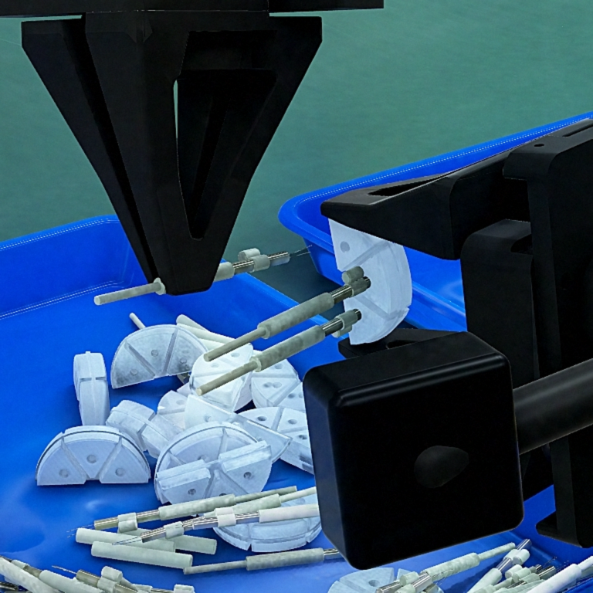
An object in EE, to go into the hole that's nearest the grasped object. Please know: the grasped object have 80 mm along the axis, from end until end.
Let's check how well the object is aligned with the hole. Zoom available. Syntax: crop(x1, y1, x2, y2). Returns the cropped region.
crop(230, 190, 370, 330)
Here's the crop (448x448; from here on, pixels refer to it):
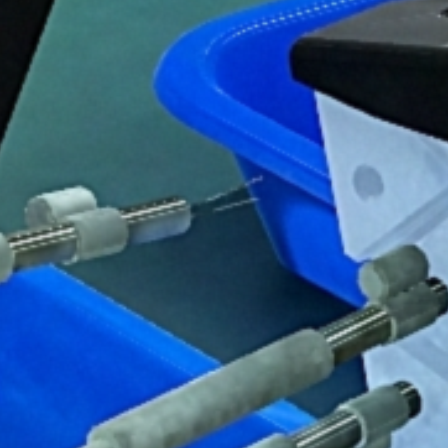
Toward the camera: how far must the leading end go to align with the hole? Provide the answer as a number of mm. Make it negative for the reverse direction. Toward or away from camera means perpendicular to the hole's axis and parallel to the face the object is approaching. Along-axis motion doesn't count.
13.3
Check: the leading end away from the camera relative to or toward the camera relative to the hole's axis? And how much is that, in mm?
Away, 13.3 mm
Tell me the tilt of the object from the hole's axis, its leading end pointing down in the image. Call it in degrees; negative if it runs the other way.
7
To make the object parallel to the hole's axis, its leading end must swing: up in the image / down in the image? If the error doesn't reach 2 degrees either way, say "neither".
Up
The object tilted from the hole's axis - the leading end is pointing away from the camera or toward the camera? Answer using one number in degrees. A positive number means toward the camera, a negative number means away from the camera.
-3
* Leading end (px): (259, 188)
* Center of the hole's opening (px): (370, 183)
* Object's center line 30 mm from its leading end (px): (21, 243)
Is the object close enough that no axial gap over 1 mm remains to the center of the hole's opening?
Yes
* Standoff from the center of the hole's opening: 0.1 mm
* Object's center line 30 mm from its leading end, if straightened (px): (26, 289)
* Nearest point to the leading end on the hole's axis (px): (369, 184)
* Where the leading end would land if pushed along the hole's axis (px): (260, 187)
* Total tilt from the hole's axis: 8 degrees
